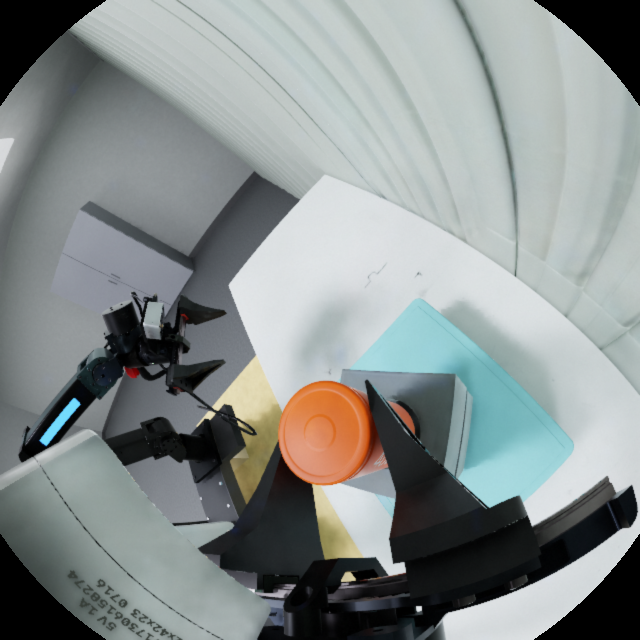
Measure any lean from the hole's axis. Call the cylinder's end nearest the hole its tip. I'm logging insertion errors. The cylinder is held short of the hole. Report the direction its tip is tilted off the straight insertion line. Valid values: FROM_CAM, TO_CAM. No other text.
FROM_CAM
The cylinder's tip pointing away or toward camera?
away
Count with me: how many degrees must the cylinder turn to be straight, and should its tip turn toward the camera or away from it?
4 degrees, toward the camera.
